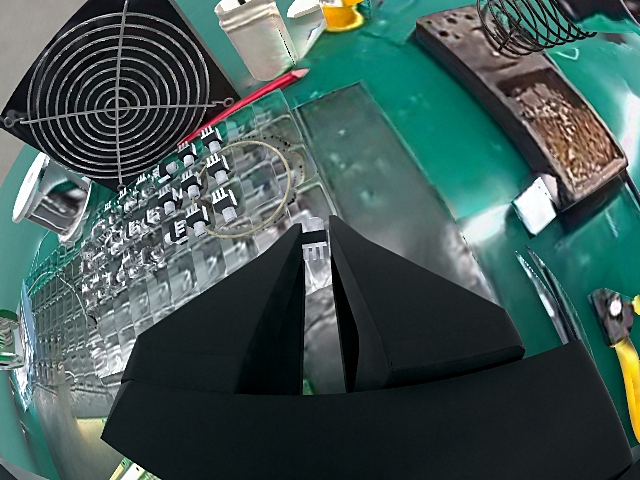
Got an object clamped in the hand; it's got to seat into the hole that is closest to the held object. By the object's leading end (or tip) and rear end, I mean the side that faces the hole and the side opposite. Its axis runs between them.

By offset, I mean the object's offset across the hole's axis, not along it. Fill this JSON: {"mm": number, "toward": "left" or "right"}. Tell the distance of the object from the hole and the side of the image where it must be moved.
{"mm": 1.1, "toward": "right"}

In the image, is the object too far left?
Yes

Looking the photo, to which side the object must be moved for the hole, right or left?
Right

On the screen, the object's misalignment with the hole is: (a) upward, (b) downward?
(a) upward

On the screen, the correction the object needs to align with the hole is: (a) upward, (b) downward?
(b) downward

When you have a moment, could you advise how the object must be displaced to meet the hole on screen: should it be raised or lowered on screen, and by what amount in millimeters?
Lowered, 1.1 mm
